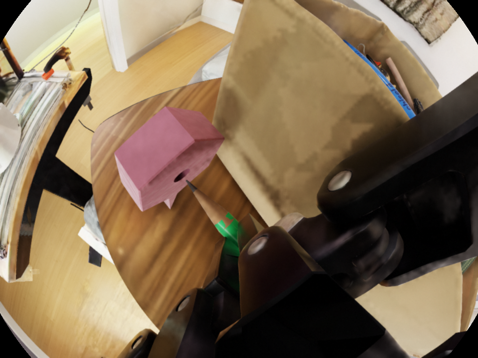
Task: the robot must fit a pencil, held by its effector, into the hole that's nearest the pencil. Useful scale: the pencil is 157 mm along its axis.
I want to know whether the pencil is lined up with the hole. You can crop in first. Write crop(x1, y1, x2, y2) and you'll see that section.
crop(140, 130, 240, 230)
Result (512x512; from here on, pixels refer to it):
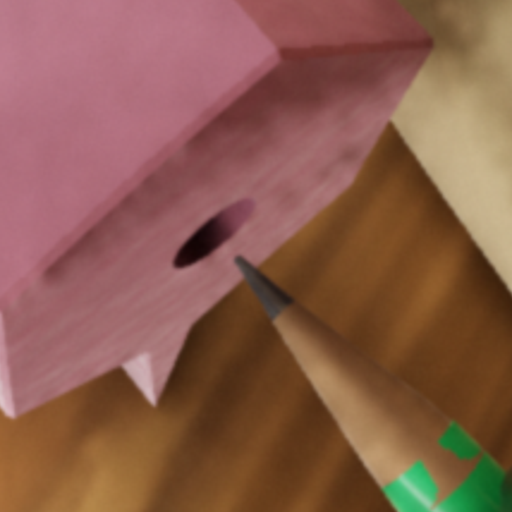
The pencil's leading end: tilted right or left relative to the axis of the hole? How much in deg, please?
left, 2°
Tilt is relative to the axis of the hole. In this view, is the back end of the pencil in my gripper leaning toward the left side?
No
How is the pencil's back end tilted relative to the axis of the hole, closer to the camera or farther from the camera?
farther
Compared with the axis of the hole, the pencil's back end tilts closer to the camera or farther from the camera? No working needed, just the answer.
farther
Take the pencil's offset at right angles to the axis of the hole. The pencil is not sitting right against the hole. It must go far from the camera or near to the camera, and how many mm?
Near to the camera, by 1.9 mm.
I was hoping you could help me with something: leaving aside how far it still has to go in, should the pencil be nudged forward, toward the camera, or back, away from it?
forward
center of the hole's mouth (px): [215, 233]
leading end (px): [235, 256]
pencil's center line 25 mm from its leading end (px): [446, 484]
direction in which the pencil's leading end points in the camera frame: [-0.68, -0.73, -0.02]
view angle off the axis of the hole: 75°
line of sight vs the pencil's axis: 81°
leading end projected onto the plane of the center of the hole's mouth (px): [219, 237]
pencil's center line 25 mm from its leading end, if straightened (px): [440, 493]
